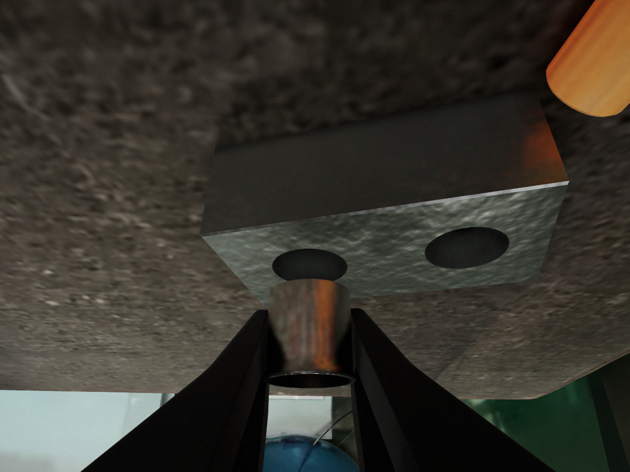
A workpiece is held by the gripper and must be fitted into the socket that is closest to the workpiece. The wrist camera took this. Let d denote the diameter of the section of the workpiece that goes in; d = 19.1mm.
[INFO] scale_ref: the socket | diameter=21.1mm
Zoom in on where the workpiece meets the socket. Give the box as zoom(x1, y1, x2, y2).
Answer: zoom(130, 80, 470, 420)
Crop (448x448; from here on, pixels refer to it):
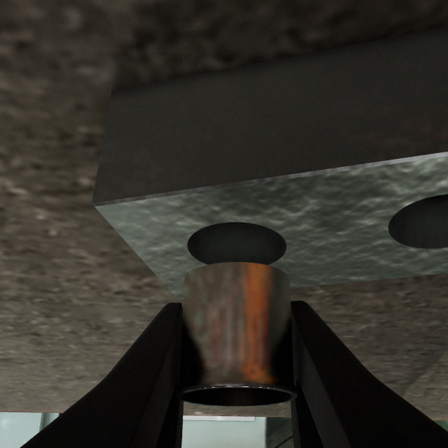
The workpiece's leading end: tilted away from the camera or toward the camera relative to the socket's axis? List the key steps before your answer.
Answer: If it were straight, the workpiece would be seen about 65° from end-on
It's seen about 70° from end-on
Its rear end leans 70 - 65 = 5° away from the camera, so its leading end points toward the camera
=> Toward
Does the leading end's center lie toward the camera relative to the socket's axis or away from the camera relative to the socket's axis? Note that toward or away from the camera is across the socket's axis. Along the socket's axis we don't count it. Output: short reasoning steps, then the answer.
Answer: Leading end at [237, 280], socket at [236, 247]
Gap along the axis ≈ 13.8 mm
Pushed straight in, it lands at [238, 215]
Its miss has a component of 31.7 px toward the camera
Scale that way ≈ 2.45 px/mm
Offset = 31.7 / 2.45 = 12.9 mm
=> Toward
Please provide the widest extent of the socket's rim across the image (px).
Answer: 99 px
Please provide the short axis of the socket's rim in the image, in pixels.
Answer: 47 px
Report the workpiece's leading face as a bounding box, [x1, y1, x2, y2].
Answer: [184, 261, 289, 297]
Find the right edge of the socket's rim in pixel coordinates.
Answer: [286, 248]
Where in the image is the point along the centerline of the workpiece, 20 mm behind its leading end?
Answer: [236, 395]
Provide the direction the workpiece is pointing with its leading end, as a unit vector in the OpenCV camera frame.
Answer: [0.00, -0.89, 0.45]
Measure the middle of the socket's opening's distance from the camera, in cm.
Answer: 12.6 cm
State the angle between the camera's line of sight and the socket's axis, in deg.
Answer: 62°
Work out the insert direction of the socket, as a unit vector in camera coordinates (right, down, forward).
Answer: [0.01, -0.84, 0.54]
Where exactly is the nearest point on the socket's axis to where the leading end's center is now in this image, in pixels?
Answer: [235, 308]
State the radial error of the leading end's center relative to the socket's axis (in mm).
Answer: 12.9 mm
